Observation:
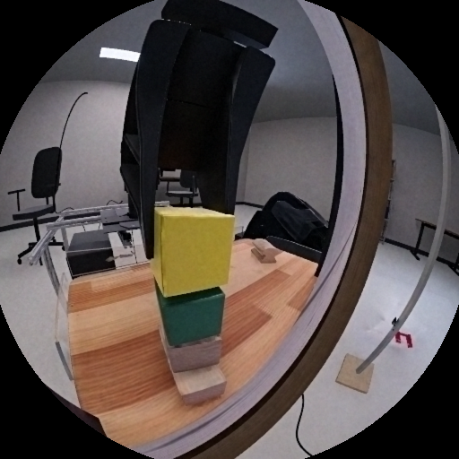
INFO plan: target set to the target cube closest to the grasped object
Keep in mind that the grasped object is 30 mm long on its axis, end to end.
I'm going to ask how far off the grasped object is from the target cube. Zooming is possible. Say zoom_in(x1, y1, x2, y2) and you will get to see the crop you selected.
zoom_in(110, 210, 250, 350)
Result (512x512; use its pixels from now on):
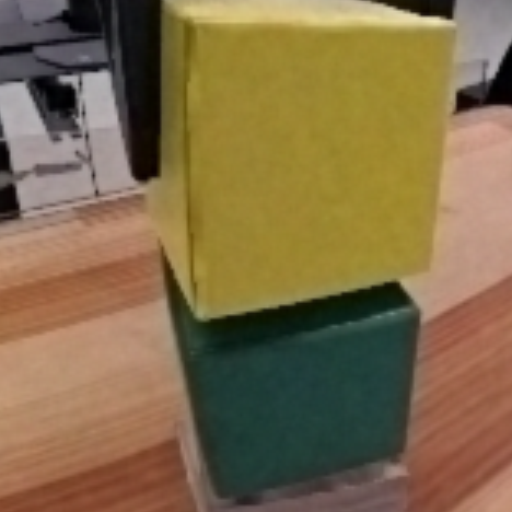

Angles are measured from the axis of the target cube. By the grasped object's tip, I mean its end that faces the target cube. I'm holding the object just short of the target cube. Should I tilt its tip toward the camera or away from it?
Away from the camera.

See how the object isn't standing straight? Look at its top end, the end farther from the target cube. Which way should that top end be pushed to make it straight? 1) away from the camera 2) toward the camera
2

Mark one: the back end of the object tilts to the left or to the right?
right

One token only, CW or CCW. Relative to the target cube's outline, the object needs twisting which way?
CW

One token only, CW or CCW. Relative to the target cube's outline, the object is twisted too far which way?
CCW

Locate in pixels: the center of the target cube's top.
(274, 262)

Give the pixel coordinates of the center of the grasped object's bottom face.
(276, 241)

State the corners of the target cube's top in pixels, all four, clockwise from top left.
(154, 218), (339, 196), (428, 309), (180, 358)

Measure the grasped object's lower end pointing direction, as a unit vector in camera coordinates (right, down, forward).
[-0.10, 0.98, 0.19]

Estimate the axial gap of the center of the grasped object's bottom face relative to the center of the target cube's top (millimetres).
2.9

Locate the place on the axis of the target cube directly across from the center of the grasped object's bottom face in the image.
(273, 244)
